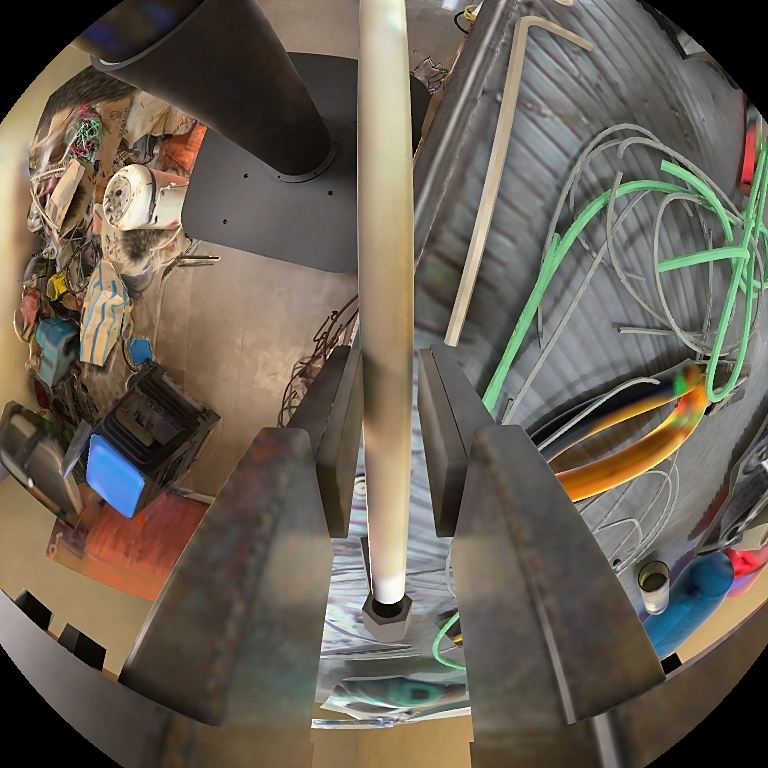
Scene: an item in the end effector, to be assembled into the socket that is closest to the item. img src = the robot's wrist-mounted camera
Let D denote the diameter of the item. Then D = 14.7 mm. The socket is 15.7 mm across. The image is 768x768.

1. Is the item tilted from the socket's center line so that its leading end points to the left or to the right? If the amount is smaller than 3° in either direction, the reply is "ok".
ok
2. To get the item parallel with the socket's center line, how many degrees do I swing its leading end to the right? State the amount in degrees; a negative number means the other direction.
0
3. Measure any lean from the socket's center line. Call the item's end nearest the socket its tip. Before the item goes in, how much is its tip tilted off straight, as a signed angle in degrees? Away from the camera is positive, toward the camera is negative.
-4°
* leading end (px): (388, 591)
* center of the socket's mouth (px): (387, 604)
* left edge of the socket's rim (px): (371, 604)
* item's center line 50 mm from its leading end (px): (387, 515)
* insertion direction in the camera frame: [0.01, 0.92, 0.39]
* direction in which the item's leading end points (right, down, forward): [0.01, 0.95, 0.32]
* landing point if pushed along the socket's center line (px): (388, 607)
